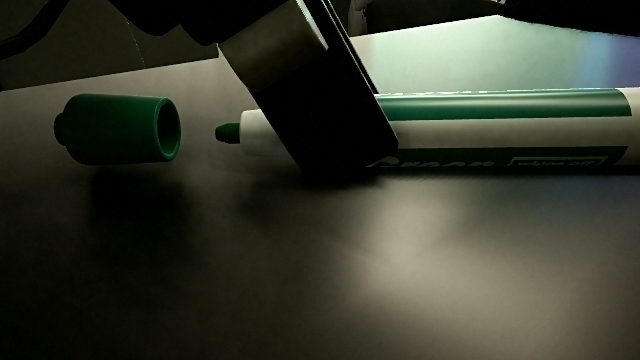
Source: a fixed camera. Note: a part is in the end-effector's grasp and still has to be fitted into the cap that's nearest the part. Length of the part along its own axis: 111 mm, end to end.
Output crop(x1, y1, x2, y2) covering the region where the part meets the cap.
crop(90, 40, 270, 220)
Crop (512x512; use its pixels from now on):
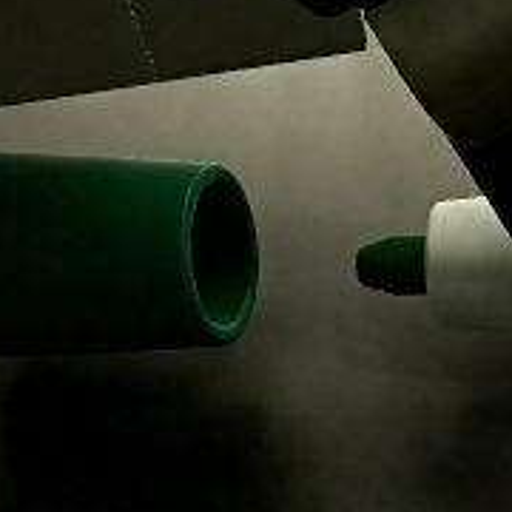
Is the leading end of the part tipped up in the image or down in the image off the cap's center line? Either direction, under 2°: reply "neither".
neither
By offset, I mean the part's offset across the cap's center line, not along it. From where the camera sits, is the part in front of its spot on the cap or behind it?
behind
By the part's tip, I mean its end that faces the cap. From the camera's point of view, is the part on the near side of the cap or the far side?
The far side.
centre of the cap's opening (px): x=224, y=254
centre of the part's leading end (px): x=359, y=266
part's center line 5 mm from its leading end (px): x=415, y=265
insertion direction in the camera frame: [-1.00, 0.00, 0.07]
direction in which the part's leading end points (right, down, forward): [-1.00, 0.01, 0.06]
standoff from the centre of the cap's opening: 11 mm
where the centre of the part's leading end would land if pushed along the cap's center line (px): x=239, y=267
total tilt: 1°
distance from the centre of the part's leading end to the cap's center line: 3 mm
